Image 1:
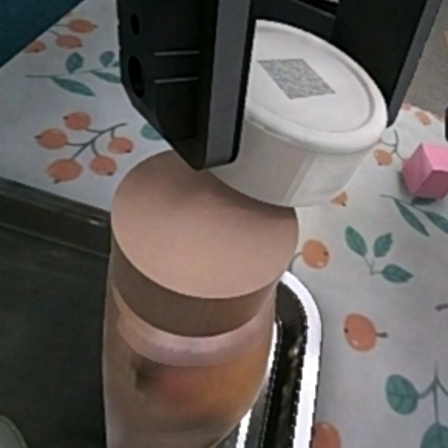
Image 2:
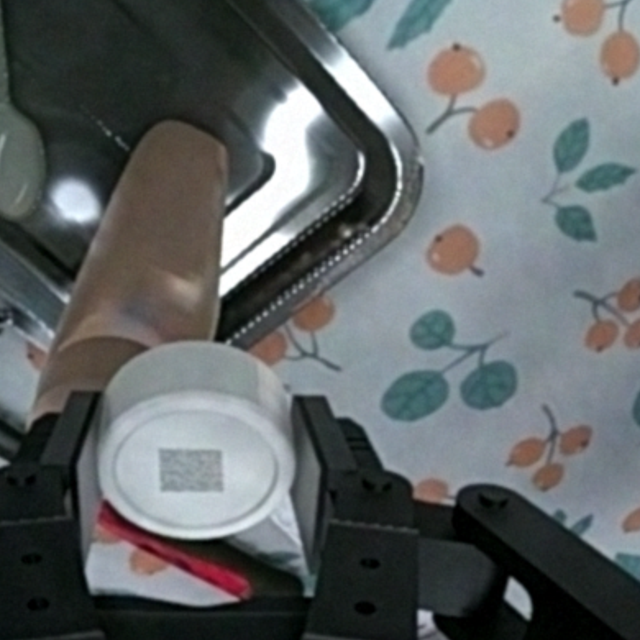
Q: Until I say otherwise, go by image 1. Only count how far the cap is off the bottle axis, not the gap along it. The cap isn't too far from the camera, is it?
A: Yes, it is.
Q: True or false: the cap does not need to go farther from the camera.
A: True
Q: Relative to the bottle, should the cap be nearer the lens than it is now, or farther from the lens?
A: Nearer
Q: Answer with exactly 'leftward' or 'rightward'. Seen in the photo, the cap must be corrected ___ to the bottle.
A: leftward
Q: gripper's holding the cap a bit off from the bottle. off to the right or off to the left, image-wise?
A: to the right
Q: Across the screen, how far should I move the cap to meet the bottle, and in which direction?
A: 7.2 mm to the left
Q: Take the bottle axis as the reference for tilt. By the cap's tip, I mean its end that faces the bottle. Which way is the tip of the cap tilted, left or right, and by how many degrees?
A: Left, 3 degrees
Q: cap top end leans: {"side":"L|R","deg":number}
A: {"side":"R","deg":3}
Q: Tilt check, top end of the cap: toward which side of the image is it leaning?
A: Right
